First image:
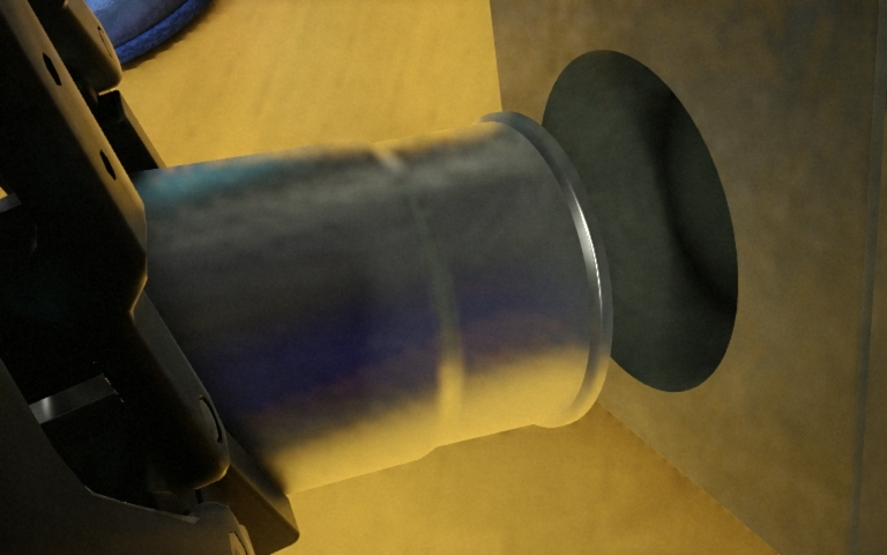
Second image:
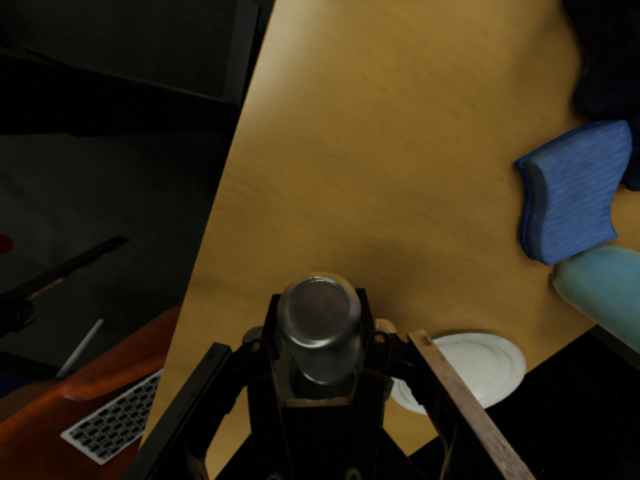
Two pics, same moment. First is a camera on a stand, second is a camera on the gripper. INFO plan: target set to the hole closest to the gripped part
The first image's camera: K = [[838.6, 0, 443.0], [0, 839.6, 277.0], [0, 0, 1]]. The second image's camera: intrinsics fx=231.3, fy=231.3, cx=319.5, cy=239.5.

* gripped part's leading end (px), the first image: (520, 270)
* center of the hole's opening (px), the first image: (621, 225)
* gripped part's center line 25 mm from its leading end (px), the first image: (393, 297)
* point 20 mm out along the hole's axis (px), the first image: (517, 256)
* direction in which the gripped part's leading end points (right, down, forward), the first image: [0.91, -0.19, 0.37]
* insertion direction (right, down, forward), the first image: [0.92, -0.27, 0.29]
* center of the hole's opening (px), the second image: (321, 369)
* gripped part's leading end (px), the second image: (326, 347)
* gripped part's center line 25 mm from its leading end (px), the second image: (324, 337)
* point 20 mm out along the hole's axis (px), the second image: (319, 361)
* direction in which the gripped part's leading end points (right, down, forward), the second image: [0.09, 0.66, 0.75]
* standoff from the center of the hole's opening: 14 mm
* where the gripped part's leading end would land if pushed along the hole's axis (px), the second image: (327, 353)
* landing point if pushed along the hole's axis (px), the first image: (588, 250)
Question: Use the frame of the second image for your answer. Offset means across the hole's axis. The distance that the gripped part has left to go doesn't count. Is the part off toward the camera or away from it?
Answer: away
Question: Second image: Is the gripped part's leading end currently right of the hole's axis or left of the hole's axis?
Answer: right
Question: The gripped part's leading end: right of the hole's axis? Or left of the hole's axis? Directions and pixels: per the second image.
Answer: right
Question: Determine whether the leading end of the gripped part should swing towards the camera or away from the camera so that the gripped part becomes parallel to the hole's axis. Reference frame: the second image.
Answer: towards
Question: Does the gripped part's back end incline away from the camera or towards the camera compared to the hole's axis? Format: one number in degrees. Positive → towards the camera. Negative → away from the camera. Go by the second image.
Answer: 6
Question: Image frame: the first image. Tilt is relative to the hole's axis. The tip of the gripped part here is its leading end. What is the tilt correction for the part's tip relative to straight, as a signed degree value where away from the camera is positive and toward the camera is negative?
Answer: -5°
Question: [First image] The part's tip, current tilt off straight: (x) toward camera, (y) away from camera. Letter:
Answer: y
